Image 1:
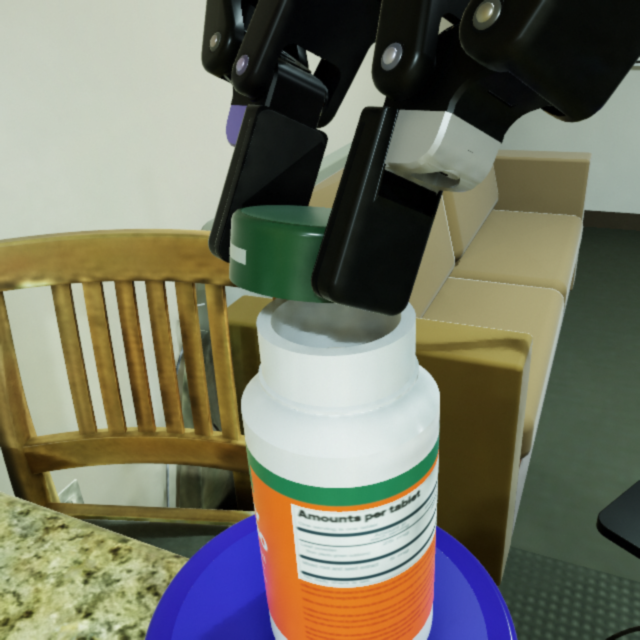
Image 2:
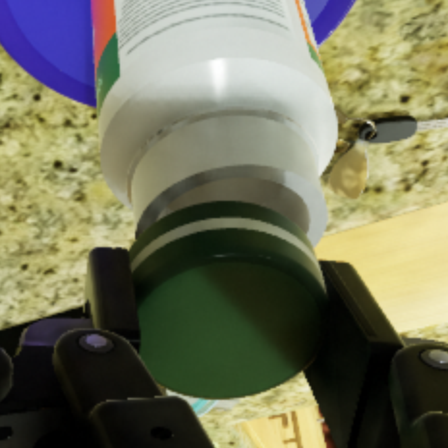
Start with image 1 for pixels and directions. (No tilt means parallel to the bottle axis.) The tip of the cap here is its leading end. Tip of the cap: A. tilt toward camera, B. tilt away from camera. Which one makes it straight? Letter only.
B

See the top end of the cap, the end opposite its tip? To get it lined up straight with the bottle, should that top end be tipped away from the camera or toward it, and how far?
Toward the camera, 10 degrees.

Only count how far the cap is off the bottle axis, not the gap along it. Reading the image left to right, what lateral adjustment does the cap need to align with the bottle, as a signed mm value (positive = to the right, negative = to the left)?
+5 mm

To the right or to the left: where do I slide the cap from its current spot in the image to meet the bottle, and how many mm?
To the right, 5 mm

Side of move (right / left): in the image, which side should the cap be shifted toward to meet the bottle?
Right

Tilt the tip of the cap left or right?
Right
